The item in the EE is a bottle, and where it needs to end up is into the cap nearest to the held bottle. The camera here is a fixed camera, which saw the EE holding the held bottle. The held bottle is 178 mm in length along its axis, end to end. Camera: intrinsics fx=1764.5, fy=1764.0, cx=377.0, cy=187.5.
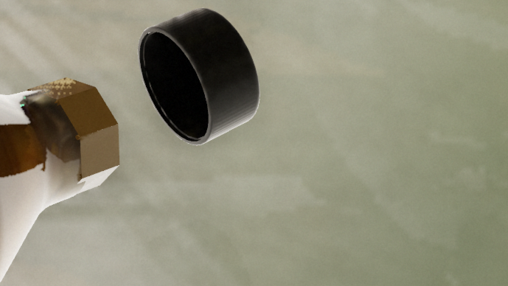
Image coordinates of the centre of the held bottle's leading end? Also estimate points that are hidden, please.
(83, 131)
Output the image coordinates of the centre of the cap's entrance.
(174, 87)
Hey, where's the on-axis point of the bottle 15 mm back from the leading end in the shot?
(33, 147)
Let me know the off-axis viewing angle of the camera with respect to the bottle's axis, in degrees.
51.6
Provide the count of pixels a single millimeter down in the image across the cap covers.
4.2
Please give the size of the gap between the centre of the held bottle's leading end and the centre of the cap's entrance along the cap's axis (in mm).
25.9
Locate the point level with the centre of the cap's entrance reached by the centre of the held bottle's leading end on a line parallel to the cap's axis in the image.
(176, 89)
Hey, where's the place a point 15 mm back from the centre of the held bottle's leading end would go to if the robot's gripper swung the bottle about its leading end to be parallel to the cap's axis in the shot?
(27, 156)
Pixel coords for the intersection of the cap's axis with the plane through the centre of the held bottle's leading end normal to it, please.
(81, 128)
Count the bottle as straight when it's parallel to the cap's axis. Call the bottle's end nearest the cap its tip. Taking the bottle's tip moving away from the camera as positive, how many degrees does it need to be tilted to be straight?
-16.2°
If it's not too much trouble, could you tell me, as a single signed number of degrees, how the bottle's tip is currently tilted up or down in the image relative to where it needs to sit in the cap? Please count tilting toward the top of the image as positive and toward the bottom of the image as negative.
-4.8°
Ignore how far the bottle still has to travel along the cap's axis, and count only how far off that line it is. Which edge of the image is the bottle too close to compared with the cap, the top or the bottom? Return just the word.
bottom
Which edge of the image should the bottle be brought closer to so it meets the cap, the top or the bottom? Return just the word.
top
